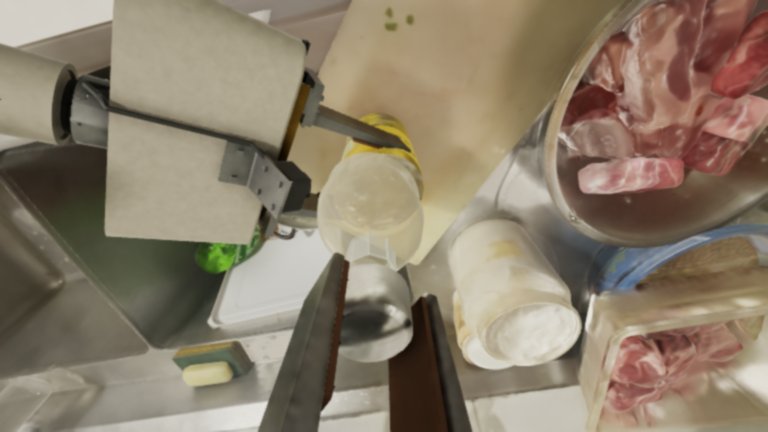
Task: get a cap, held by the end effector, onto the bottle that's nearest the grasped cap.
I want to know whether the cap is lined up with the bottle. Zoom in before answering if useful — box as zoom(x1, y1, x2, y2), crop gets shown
zoom(260, 200, 470, 410)
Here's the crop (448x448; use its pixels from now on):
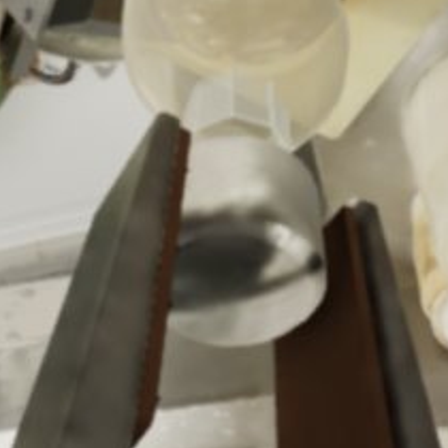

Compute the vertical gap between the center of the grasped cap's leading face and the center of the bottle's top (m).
0.0222

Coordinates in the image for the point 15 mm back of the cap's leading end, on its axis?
(232, 268)

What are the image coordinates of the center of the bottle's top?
(234, 157)

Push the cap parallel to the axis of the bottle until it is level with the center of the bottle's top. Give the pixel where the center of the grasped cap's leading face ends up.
(237, 124)

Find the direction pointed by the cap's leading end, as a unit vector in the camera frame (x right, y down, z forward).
[-0.01, -0.51, 0.86]

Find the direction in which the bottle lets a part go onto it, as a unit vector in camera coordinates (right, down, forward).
[-0.01, -0.50, 0.86]

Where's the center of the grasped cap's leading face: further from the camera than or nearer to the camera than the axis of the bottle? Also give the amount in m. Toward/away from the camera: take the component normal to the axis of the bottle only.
0.0090 m nearer

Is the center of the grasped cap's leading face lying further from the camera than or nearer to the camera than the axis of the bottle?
nearer

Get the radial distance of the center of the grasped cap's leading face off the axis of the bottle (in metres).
0.0090
